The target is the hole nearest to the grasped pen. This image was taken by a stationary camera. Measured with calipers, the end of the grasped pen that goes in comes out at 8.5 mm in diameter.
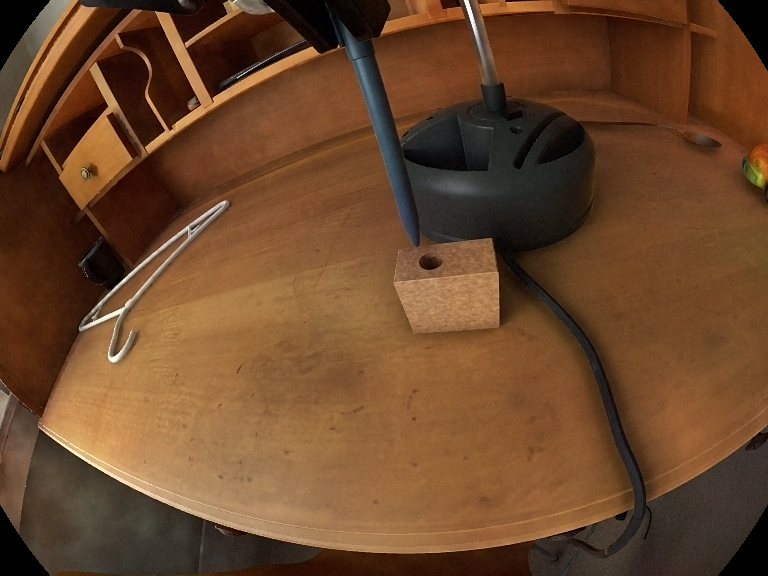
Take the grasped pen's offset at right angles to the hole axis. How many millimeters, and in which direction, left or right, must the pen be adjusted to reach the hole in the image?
4.6 mm, right
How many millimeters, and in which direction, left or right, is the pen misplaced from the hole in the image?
4.6 mm, left
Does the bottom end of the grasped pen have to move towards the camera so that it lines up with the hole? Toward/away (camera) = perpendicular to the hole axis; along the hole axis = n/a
yes
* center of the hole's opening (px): (431, 260)
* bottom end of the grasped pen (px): (417, 246)
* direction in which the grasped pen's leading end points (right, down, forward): [0.26, 0.67, 0.70]
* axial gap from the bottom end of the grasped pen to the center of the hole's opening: 2.9 mm
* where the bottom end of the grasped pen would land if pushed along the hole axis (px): (418, 250)
